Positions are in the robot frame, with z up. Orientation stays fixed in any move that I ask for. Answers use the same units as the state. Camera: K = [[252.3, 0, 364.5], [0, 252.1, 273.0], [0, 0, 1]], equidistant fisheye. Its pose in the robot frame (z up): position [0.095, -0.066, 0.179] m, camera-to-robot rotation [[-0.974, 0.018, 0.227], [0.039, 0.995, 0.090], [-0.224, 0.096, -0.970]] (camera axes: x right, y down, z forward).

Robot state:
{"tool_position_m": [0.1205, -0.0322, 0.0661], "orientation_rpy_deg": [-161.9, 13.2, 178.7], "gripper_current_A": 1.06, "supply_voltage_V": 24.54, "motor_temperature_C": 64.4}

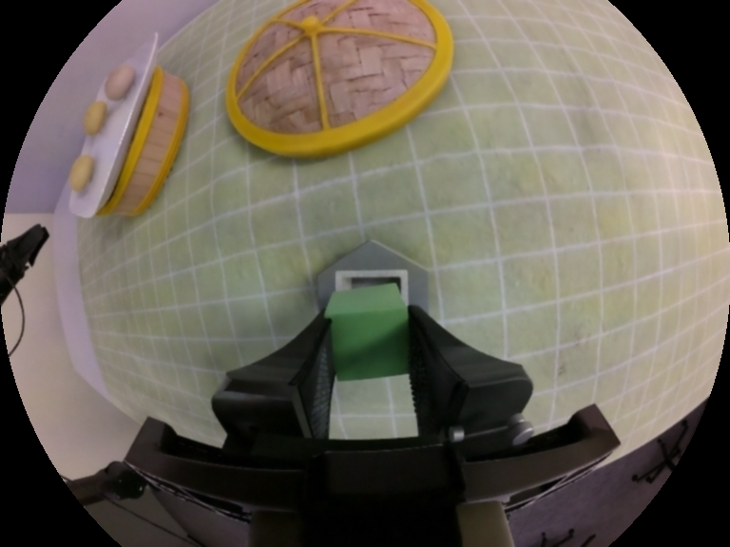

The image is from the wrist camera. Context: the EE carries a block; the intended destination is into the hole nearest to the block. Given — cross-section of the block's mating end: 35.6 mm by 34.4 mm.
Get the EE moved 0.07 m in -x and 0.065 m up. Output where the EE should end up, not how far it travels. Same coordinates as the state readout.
[0.0505, -0.0322, 0.1311]
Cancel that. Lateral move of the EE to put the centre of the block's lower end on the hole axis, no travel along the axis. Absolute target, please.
[0.1219, -0.0341, 0.0661]
